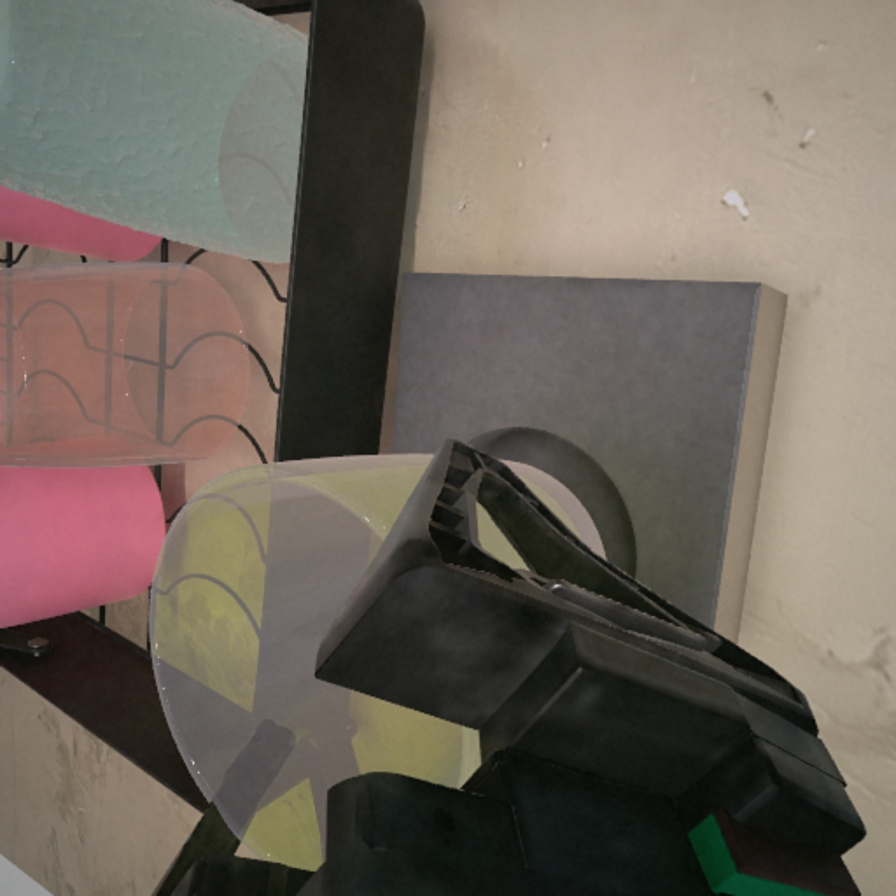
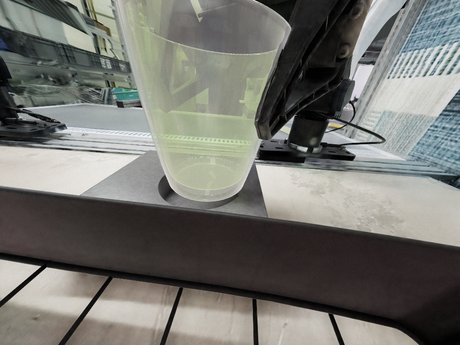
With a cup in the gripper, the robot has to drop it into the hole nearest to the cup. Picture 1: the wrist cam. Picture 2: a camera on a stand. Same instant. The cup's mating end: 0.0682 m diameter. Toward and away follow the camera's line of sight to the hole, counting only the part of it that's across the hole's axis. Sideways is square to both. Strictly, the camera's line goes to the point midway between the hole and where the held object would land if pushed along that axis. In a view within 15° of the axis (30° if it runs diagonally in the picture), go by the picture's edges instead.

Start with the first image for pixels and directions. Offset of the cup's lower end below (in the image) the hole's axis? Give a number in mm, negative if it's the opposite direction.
3.3
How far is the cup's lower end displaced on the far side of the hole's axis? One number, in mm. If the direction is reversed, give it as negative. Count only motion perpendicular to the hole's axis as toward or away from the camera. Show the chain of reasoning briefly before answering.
The first image: leading end at (510, 562), hole at (521, 544)
The second image: leading end at (207, 178), hole at (202, 180)
Let g be the gap along the axis, d the offset away from the first image's camera, and s the offset downward in the first image
s ≈ 3.3 mm
In the first image it looks 5.1 mm out along the axis: 0.5 g + 0.87 d - 0.01 s = 5.1
In the second image it looks 1.9 mm out along the axis: 0.84 g - 0.51 d + 0.21 s = 1.9
Solving: g = 3.7 mm, d = 3.8 mm
Answer: 3.8
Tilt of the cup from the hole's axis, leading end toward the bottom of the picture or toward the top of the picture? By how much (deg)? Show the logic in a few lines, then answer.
Leading end at (510, 562)
50 mm back along its center line: (411, 616)
If it were straight, that would be at (410, 611)
The difference has a component of 4.6 px toward the bottom of the picture
At about 4.3 px/mm, that's 4.6 / 4.3 = 1.1 mm
Its rear end leans asin(1.1 / 50) = 1° that way, so its leading end points toward the top of the picture
Answer: Up, 1 deg
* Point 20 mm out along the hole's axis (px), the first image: (487, 560)
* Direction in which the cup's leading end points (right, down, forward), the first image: [0.54, -0.12, 0.84]
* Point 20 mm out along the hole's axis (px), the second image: (202, 159)
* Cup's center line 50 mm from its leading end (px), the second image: (210, 116)
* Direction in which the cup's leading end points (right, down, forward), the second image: [-0.11, 0.87, 0.49]
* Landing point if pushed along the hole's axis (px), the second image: (207, 182)
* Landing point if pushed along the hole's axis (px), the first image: (516, 559)
